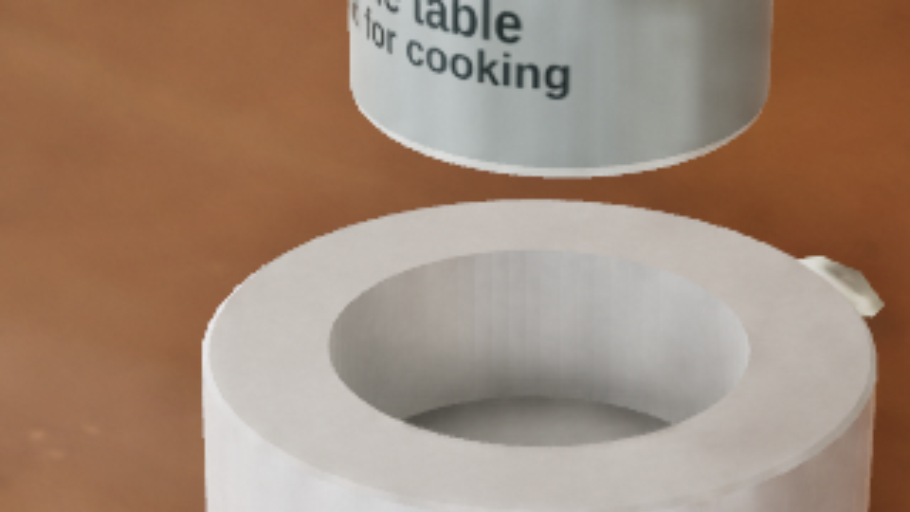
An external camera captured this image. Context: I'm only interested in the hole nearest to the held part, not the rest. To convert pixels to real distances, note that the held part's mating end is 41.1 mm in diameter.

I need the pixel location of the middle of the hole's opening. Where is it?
(538, 343)

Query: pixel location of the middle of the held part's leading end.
(559, 93)

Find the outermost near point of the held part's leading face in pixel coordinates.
(558, 182)

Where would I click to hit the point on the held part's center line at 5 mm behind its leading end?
(560, 46)

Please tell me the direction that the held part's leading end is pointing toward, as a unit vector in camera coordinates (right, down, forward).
[0.01, 0.88, 0.48]

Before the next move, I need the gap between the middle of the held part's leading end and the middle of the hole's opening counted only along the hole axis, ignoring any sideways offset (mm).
28 mm

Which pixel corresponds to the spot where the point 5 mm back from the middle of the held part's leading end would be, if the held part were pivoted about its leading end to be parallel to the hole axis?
(559, 46)

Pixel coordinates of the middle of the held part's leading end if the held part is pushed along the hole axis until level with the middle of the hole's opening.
(555, 348)

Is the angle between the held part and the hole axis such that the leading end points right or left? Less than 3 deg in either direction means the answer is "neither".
neither

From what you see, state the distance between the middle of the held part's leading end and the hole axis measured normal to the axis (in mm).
2 mm
